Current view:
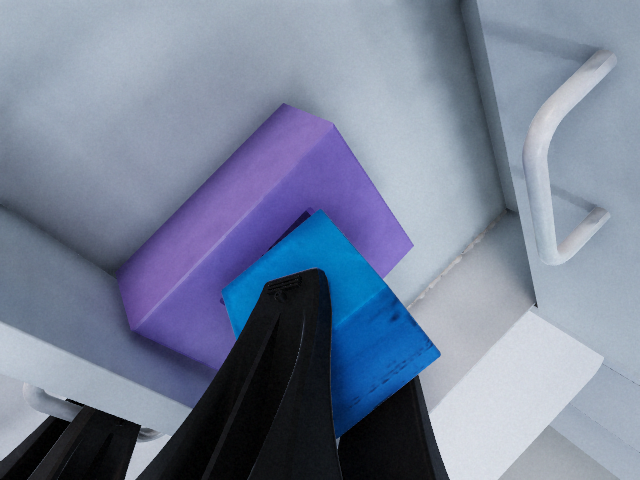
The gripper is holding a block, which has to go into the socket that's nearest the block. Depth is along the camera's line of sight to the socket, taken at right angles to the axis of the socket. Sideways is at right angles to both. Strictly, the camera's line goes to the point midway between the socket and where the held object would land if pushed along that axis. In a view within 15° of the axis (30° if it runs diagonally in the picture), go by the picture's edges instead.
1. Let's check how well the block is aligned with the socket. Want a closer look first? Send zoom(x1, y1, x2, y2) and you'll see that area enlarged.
zoom(100, 80, 420, 400)
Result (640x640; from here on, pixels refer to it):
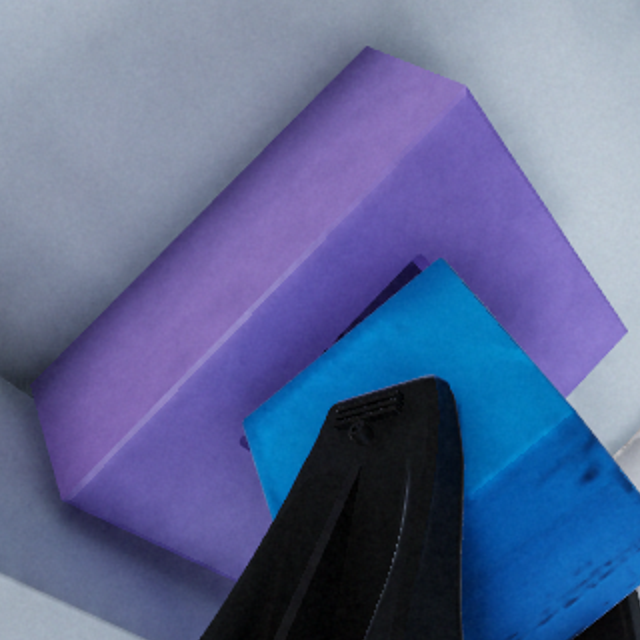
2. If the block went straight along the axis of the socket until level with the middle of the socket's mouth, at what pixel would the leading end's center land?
(391, 386)
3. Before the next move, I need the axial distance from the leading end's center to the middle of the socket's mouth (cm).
0.75 cm
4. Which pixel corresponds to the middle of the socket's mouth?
(400, 407)
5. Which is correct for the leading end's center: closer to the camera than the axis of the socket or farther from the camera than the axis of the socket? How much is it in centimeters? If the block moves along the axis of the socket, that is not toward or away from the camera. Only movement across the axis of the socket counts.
closer, 0.64 cm
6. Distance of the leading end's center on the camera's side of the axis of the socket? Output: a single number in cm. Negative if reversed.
0.64
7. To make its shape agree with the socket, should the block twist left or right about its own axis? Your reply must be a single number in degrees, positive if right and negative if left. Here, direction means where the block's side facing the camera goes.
-2
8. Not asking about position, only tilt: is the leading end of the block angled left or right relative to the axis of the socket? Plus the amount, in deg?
right, 9°
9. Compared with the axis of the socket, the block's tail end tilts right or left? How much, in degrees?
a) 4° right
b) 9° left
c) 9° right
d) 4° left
b
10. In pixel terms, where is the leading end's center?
(408, 404)
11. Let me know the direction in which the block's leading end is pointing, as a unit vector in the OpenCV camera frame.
[-0.38, -0.51, 0.77]
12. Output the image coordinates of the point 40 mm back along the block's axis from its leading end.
(495, 549)
